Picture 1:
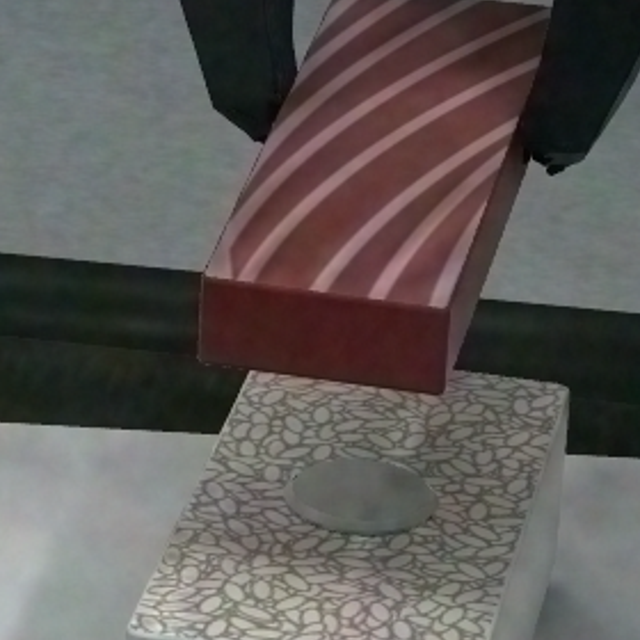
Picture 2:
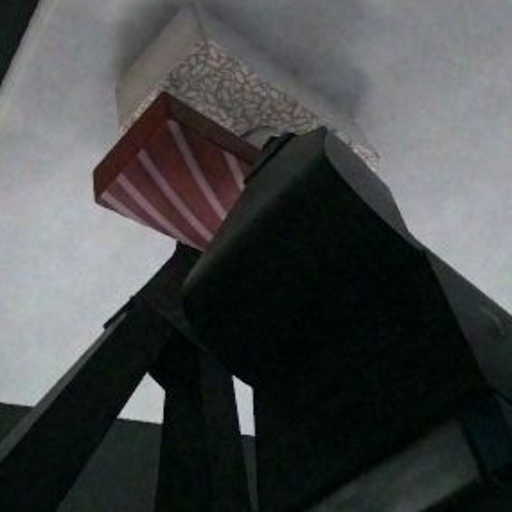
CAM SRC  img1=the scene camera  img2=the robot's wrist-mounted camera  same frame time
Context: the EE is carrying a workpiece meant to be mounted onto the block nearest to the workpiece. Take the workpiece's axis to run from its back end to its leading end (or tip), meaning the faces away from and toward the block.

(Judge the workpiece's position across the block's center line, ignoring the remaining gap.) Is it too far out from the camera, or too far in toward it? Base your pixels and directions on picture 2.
Too far in toward the camera, 8 mm.
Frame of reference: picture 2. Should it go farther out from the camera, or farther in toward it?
Farther out from the camera, 8 mm.
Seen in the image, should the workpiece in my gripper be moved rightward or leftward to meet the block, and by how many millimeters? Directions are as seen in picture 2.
Rightward, 6 mm
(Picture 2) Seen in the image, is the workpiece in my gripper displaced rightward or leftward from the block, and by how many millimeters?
Leftward, 6 mm
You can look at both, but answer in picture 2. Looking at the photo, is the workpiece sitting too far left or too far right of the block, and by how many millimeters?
Too far left, 6 mm
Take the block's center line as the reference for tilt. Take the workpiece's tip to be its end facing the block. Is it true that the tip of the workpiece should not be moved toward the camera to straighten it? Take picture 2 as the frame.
Yes
